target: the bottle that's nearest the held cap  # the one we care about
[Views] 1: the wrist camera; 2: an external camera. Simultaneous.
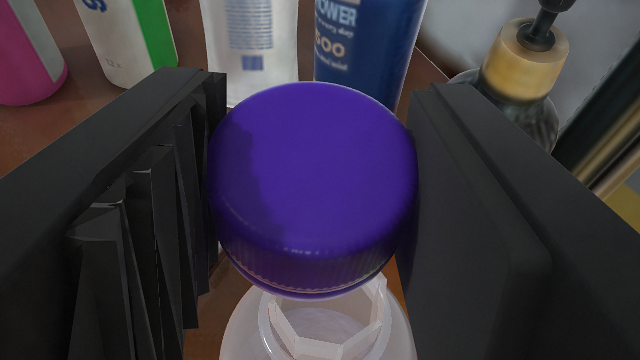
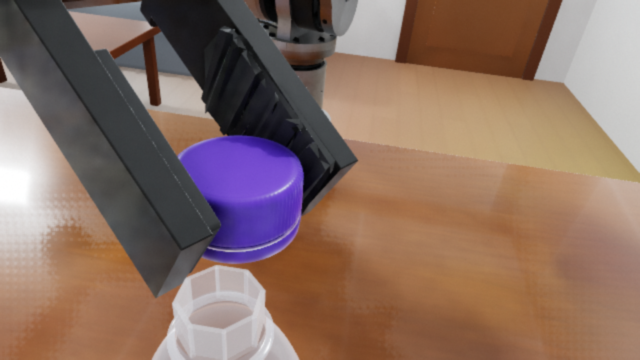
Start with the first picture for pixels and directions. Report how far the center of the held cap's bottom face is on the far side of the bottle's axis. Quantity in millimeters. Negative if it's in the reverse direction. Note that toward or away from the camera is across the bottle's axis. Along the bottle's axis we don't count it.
3
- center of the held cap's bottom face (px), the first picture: [309, 214]
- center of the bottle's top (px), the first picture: [328, 290]
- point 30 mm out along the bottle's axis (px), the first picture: [339, 219]
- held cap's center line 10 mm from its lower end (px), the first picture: [311, 180]
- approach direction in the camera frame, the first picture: [-0.04, 0.55, 0.83]
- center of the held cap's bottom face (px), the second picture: [239, 220]
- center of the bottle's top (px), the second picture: [220, 296]
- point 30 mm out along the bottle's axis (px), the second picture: [215, 209]
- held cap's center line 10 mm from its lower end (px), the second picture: [238, 187]
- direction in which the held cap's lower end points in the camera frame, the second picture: [-0.08, 0.83, 0.56]
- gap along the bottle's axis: 26 mm
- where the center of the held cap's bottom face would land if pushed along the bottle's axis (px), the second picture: [240, 293]
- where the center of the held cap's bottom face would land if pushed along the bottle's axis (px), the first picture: [306, 276]

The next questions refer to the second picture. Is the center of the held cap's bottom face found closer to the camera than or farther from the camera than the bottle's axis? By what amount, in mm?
0 mm
